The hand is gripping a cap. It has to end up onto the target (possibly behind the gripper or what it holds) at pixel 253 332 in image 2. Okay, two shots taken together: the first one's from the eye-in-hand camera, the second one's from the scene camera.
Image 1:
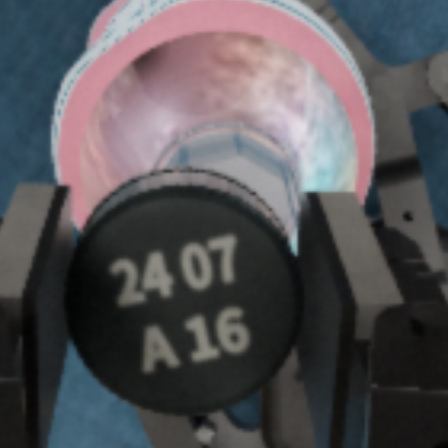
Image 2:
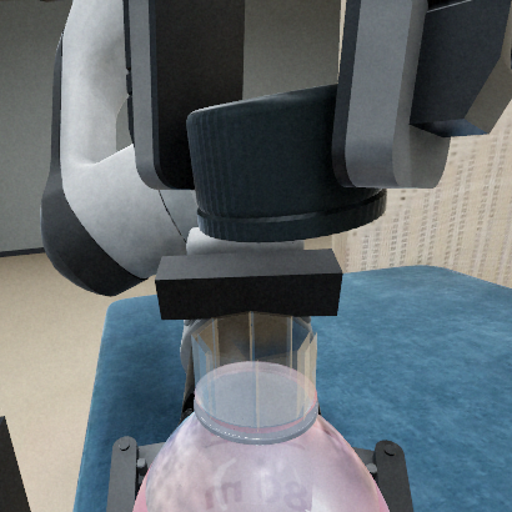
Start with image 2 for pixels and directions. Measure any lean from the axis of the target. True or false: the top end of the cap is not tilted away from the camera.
True
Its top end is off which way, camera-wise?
Toward the camera.
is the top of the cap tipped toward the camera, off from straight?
yes
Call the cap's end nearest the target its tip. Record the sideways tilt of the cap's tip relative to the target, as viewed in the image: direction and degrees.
Right, 3°
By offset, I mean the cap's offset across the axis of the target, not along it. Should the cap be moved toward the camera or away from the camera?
away from the camera
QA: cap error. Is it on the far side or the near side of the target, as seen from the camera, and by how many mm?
Near side, 4 mm
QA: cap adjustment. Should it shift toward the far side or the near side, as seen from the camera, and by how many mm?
Far side, 4 mm
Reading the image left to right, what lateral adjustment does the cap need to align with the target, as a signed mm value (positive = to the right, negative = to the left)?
-7 mm
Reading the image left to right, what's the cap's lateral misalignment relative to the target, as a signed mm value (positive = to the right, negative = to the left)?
+7 mm
